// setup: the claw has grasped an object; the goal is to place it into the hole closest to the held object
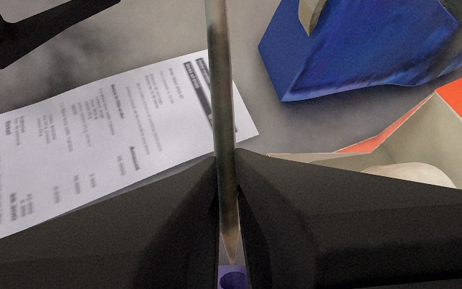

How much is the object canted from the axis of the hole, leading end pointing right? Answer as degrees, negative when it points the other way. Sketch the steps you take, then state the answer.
Leading end at (232, 272)
50 mm back along its center line: (224, 140)
If it were straight, that would be at (223, 140)
The difference has a component of 0.8 px right
At about 2.71 px/mm, that's 0.8 / 2.71 = 0.3 mm
Its tail end leans asin(0.3 / 50) = 0° that way
Answer: 0
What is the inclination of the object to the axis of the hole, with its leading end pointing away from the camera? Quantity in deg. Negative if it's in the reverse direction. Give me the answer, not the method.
-1
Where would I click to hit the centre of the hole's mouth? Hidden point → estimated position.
(233, 280)
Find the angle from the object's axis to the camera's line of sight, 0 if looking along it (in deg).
57 degrees
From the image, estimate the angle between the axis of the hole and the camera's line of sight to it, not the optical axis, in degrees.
55 degrees
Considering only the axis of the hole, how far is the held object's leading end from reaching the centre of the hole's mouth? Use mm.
1.1 mm
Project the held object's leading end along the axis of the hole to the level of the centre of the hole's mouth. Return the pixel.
(232, 274)
